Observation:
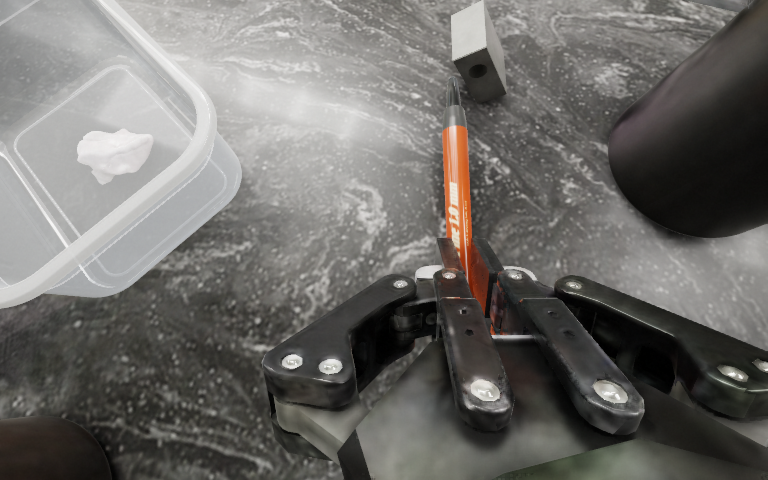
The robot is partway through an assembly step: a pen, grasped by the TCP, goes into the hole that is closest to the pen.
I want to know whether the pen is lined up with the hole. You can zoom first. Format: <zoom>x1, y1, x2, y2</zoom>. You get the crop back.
<zoom>390, 30, 500, 140</zoom>
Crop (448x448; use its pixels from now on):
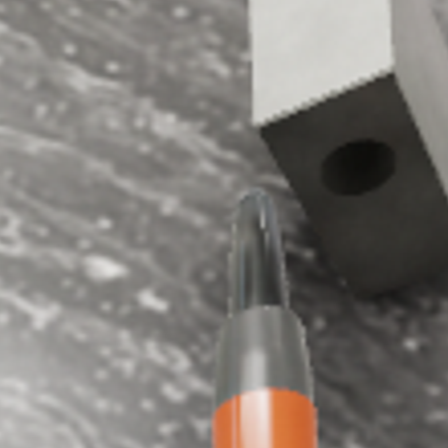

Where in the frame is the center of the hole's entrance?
[357, 168]

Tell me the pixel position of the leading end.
[254, 192]

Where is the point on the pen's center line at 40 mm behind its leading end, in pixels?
[264, 441]

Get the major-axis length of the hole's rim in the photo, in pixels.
80 px

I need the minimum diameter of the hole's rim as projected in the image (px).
53 px

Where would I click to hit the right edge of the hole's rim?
[397, 162]

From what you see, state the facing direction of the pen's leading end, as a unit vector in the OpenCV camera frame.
[0.02, -0.96, 0.27]

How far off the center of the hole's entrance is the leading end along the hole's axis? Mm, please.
6.6 mm

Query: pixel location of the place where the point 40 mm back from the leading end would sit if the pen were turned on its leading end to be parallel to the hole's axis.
[262, 441]

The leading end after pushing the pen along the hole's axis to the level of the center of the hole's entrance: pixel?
[252, 153]

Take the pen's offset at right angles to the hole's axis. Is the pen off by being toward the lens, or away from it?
Toward the lens, 6.3 mm.

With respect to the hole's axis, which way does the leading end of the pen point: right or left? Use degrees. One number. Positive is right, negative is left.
0
